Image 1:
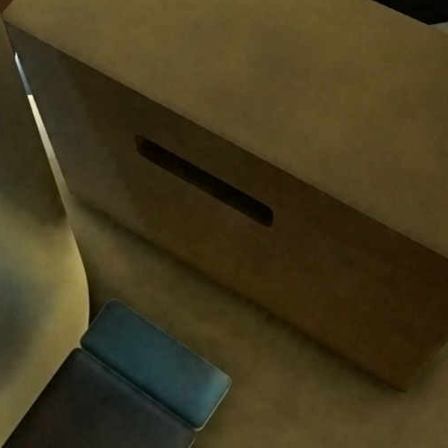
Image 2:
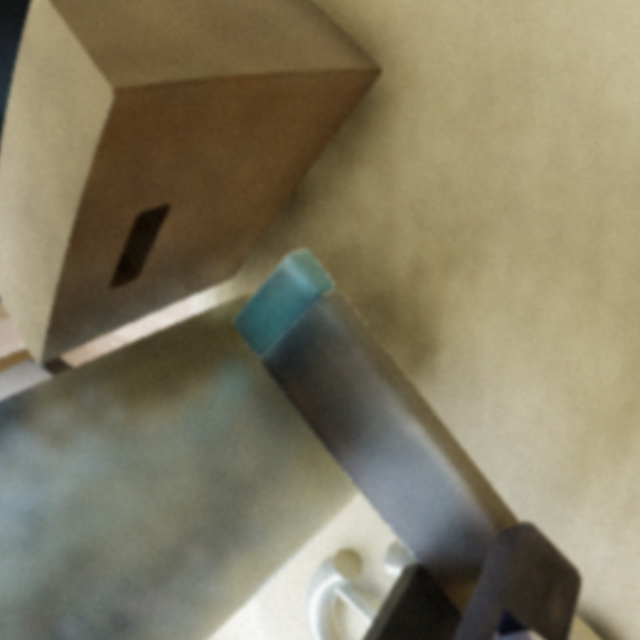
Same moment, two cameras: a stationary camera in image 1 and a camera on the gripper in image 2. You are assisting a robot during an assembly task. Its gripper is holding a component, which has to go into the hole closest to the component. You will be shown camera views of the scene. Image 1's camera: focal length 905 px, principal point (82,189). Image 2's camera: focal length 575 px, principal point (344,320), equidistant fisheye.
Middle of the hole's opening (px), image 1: (201,180)
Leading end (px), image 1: (171,339)
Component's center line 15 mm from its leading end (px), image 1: (122,409)
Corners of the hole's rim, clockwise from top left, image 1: (133,131), (273,209), (271,229), (137,154)
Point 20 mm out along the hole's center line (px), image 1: (135,274)
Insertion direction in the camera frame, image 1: [0.58, -0.77, 0.26]
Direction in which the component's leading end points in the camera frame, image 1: [0.59, -0.77, 0.25]
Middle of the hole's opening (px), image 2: (137,249)
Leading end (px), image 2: (265,285)
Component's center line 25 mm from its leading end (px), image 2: (337,378)
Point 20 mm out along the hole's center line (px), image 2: (188,322)
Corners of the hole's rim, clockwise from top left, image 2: (138,212), (172,202), (137,279), (107,291)
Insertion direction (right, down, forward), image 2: [-0.61, -0.78, 0.12]
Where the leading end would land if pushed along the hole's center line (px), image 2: (207,207)
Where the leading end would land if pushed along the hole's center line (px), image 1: (239,238)

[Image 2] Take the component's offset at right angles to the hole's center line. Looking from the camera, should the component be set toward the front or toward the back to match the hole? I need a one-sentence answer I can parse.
It should be set toward the front.

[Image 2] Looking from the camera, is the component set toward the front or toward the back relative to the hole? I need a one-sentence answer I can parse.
It is set toward the back.

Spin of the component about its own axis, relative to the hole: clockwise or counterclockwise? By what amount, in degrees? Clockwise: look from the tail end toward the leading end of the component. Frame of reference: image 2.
6 degrees clockwise

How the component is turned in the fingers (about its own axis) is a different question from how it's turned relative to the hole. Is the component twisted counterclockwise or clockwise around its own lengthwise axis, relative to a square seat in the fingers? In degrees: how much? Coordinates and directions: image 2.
2 degrees clockwise

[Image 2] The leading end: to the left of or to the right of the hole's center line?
Right

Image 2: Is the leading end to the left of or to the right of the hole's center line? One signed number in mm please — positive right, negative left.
17.7

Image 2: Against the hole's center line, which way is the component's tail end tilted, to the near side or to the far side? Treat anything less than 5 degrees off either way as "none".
none

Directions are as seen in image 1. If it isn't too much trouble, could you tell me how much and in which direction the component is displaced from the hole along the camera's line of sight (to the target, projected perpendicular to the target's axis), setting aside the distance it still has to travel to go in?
14.4 mm away from the camera

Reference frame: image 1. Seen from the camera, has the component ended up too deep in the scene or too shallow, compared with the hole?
Too deep

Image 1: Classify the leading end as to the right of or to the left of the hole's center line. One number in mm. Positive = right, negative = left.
11.2

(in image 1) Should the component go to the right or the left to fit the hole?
It should go to the left.
